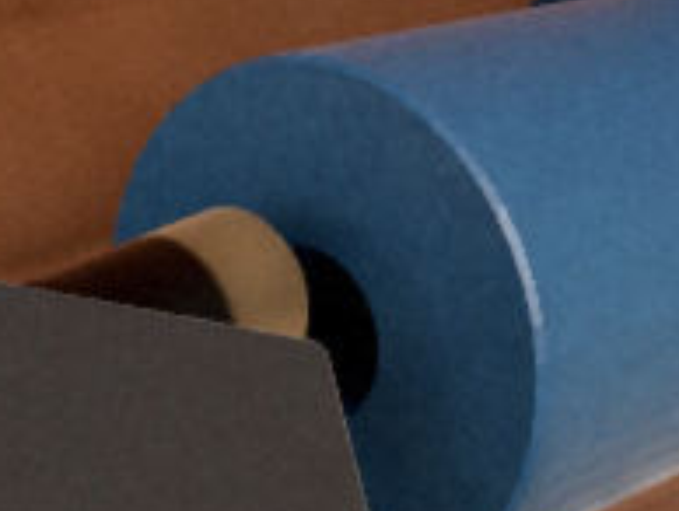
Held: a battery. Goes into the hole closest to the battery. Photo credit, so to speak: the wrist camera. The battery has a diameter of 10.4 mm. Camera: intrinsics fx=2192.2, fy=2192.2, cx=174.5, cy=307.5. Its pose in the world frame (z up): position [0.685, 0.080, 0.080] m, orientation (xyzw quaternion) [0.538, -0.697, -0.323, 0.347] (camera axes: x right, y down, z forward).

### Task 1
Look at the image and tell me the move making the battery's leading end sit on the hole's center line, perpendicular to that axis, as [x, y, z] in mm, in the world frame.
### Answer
[-2.5, 0.1, 3.1]
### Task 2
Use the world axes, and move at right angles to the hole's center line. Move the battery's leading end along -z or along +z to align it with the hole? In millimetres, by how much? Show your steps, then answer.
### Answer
Move down in the image ≈ 3.9 mm, along [-0.54, -0.08, 0.84]
Move farther from the camera ≈ 0.6 mm, along [-0.59, 0.75, -0.31]
z: 3.9 × 0.84 + 0.6 × -0.31 = 3.1 mm
So: +z, 3.1 mm
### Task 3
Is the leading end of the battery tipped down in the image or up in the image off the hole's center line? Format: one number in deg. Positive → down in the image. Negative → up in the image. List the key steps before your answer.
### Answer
Leading end at (261, 281)
10 mm back along its center line: (148, 330)
If it were straight, that would be at (146, 315)
The difference has a component of 15.7 px down in the image
At about 17.46 px/mm, that's 15.7 / 17.46 = 0.9 mm
Its back end leans asin(0.9 / 10) = 5° that way, so its leading end points up in the image
So: -5
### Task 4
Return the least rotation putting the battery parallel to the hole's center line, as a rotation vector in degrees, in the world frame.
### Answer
[-2, 4, -3]
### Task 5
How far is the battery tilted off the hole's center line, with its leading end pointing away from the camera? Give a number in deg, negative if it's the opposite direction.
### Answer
-2
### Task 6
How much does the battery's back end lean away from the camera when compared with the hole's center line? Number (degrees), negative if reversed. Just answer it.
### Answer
+2
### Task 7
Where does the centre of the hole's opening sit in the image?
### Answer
(305, 335)
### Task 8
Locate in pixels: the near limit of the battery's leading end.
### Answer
(317, 263)
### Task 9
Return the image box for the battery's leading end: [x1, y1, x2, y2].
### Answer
[201, 204, 324, 357]
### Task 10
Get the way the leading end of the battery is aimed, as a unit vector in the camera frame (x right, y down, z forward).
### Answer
[0.67, -0.29, 0.68]
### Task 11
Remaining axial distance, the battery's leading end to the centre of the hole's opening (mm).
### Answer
3.0 mm
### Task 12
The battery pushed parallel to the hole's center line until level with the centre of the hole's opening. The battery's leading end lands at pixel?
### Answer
(293, 272)
